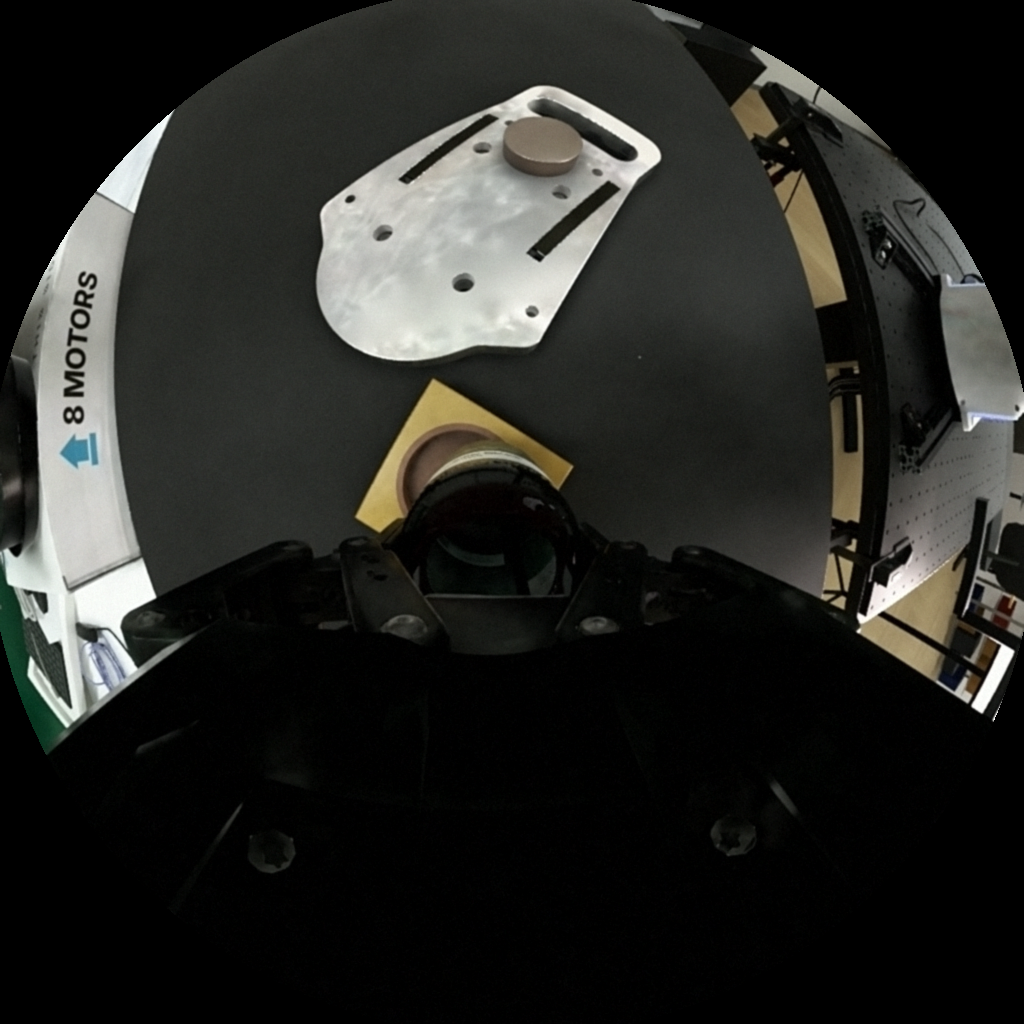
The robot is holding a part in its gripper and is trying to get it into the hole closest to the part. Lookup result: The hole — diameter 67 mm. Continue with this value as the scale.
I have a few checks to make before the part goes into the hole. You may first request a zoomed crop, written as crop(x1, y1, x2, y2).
crop(380, 370, 670, 660)
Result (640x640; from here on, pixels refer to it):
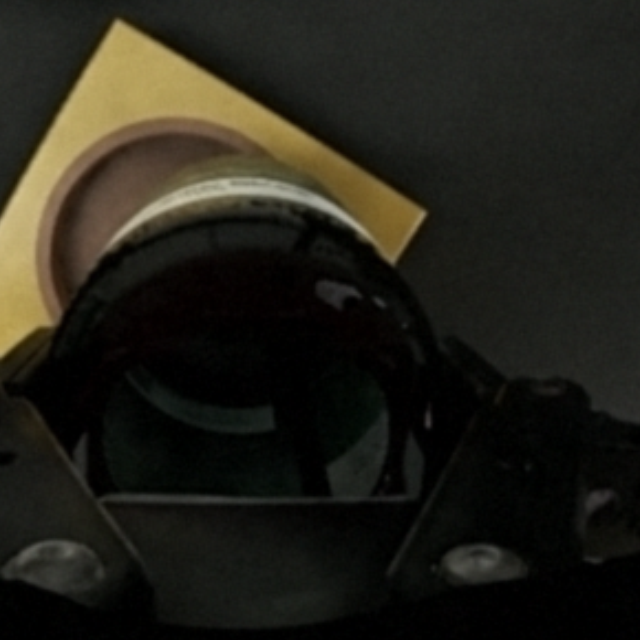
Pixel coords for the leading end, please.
[239, 276]
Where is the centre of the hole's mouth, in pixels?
[174, 260]
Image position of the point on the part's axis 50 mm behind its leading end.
[242, 338]
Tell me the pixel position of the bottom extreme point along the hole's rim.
[178, 383]
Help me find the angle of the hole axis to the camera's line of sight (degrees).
9°
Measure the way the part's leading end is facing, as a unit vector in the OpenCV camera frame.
[-0.07, -0.29, 0.96]
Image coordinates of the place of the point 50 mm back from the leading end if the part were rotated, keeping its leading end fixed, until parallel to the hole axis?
[240, 318]
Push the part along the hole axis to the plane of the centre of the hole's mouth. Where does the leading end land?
[239, 274]
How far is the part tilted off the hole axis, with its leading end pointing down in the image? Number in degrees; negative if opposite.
-5
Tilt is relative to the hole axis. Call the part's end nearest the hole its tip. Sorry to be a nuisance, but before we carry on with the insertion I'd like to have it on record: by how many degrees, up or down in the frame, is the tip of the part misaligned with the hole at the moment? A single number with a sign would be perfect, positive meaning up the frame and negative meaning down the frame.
+5°
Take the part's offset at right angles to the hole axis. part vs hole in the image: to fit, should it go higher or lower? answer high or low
high
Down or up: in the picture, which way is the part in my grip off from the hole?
down
